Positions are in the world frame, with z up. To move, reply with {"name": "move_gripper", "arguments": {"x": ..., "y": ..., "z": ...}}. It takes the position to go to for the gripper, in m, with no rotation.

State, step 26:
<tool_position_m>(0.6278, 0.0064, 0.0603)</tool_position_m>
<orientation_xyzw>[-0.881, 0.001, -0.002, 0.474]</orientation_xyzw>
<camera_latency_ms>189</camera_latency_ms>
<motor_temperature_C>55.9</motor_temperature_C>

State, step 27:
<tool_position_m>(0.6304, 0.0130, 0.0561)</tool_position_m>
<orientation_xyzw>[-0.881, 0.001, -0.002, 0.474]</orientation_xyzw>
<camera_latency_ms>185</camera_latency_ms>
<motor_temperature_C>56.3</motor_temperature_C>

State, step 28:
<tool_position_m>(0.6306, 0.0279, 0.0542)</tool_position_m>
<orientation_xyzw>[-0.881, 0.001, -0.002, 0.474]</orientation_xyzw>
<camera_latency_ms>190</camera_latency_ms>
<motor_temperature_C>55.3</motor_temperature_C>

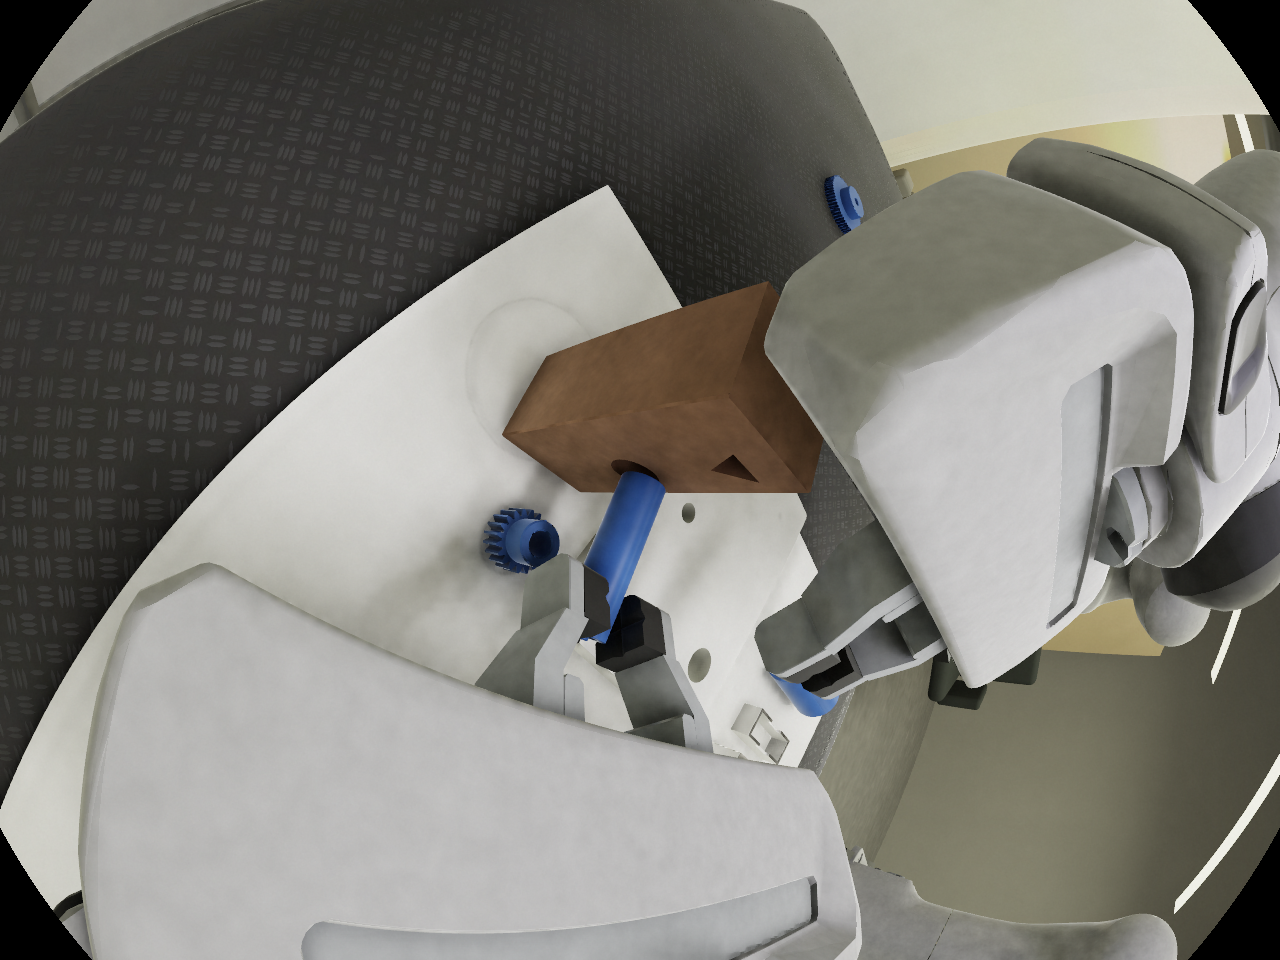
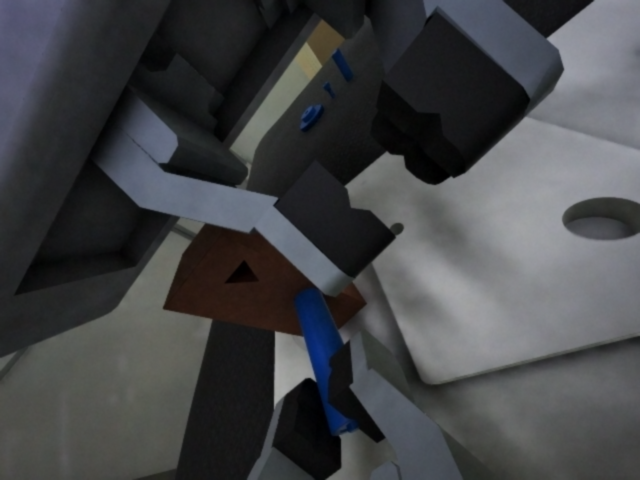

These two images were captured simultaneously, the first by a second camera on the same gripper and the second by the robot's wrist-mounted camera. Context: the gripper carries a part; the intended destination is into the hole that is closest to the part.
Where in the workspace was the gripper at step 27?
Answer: (0.6304, 0.0130, 0.0561)
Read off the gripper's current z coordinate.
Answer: 0.0542
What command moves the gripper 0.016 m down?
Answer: {"name": "move_gripper", "arguments": {"x": 0.6306, "y": 0.0279, "z": 0.0382}}
